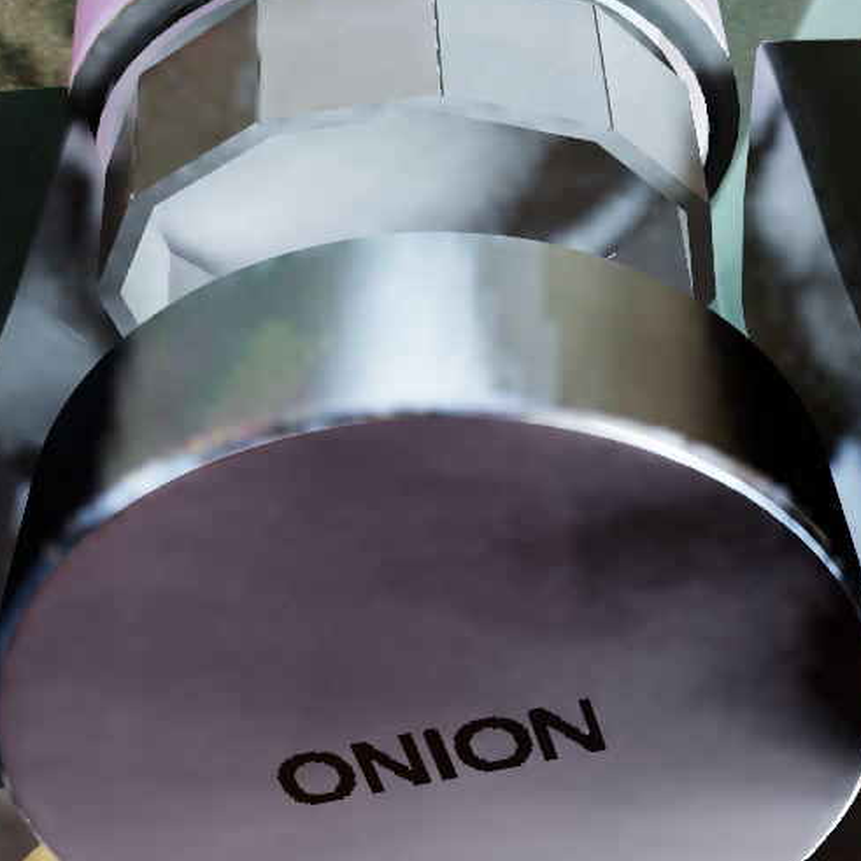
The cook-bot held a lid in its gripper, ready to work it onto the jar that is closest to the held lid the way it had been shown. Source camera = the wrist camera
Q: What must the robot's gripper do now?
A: Swing the lid's back end 19.1 degrees to the far side, pivoting on its leading end. Then guide it straight on.
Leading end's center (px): (431, 554)
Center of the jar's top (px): (410, 295)
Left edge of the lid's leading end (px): (33, 570)
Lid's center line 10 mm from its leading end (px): (435, 704)
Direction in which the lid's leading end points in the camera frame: [-0.01, -0.55, 0.83]
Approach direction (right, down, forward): [-0.04, -0.79, 0.61]
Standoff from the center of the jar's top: 17.1 mm
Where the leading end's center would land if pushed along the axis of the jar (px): (416, 291)
